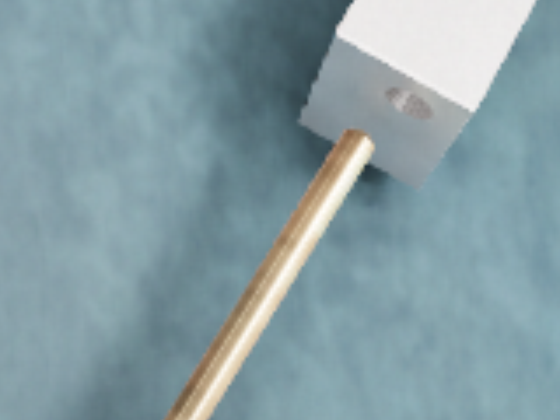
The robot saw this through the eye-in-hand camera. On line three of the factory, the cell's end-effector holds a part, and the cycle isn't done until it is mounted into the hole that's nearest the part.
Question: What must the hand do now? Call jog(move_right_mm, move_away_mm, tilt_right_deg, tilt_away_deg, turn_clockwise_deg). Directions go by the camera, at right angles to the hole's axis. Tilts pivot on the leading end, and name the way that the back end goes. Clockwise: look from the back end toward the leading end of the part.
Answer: jog(3.1, -4.9, 2, -4, 0)
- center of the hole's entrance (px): (409, 104)
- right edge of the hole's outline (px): (432, 116)
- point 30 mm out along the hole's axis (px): (291, 315)
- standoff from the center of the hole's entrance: 4.1 mm
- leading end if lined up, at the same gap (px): (394, 131)
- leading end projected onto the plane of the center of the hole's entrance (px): (378, 105)
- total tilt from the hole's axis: 4 degrees
